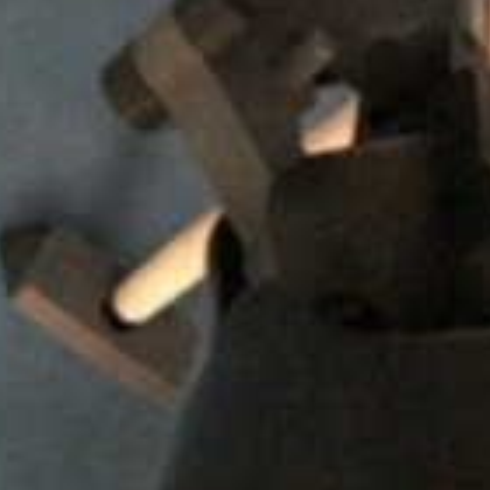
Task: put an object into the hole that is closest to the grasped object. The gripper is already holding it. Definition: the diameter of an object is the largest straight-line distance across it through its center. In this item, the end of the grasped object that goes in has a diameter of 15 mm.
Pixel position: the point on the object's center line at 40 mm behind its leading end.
(189, 261)
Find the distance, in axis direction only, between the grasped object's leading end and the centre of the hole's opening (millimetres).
0.9 mm
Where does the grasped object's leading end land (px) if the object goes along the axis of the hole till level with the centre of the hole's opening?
(127, 306)
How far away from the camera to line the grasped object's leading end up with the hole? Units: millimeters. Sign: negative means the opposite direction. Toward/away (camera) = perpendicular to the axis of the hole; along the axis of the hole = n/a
-4.7
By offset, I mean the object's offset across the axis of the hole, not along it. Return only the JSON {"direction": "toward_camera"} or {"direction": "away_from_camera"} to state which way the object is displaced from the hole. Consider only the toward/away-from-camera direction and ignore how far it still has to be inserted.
{"direction": "away_from_camera"}
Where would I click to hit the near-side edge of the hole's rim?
(105, 321)
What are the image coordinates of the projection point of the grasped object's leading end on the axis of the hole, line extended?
(120, 310)
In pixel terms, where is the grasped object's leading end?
(128, 305)
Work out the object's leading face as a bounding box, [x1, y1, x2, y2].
[111, 288, 144, 323]
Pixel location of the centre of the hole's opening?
(119, 311)
